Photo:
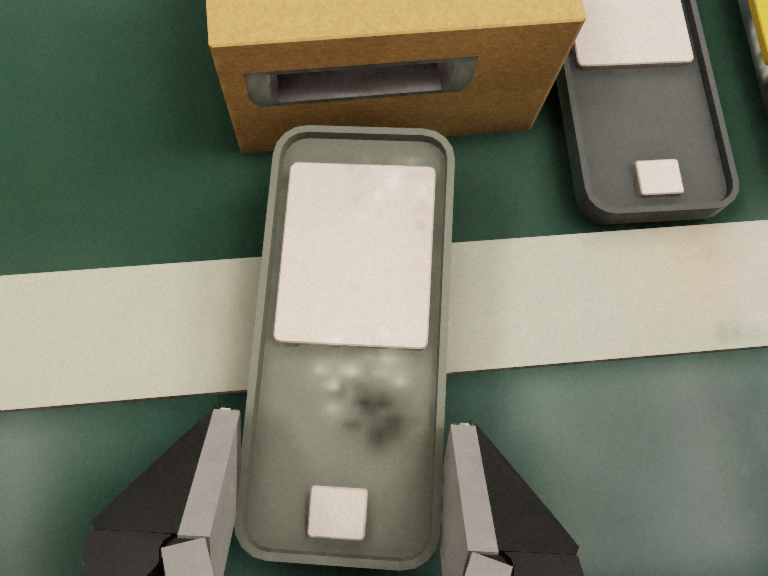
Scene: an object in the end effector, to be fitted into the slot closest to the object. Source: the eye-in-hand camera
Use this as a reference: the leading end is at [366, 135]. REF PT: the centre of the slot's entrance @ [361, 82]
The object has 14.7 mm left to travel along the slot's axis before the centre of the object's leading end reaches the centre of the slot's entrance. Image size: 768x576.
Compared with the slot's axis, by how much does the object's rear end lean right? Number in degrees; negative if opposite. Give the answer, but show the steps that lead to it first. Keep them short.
Leading end at [366, 135]
50 mm back along its center line: [354, 307]
If it were straight, that would be at [388, 305]
The difference has a component of 34.2 px left
At about 3.77 px/mm, that's 34.2 / 3.77 = 9.1 mm
Its rear end leans asin(9.1 / 50) = 10° that way, so its leading end points right
Answer: -10
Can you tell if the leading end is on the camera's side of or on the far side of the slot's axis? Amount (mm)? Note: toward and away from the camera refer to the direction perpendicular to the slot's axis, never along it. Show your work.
Leading end at [366, 135], slot at [361, 82]
Gap along the axis ≈ 14.7 mm
Pushed straight in, it lands at [361, 90]
Its miss has a component of 7.7 px away from the camera
Scale that way ≈ 1.92 px/mm
Offset = 7.7 / 1.92 = 4.0 mm
Answer: far side, 4.0 mm
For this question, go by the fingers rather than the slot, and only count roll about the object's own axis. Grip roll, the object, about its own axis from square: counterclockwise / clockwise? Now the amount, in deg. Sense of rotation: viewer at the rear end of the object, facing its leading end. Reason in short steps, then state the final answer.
Across its leading end, its midline runs from [295, 133] to [439, 138]
Square in the fingers, that would run from [293, 129] to [439, 142]
So it's rolled about 8° counterclockwise
Answer: counterclockwise, 8°
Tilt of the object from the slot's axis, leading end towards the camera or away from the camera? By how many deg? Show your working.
If it were straight, the object would be seen about 62° from end-on
It's seen about 64° from end-on
Its rear end leans 64 - 62 = 2° away from the camera, so its leading end points towards the camera
Answer: towards, 2°
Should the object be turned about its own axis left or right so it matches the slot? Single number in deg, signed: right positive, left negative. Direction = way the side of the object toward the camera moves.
6
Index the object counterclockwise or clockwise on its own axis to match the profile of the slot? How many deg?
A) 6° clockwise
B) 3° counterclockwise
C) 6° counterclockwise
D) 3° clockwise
A
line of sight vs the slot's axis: 58°
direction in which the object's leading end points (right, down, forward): [0.06, -0.97, 0.24]
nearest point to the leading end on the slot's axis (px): [367, 128]
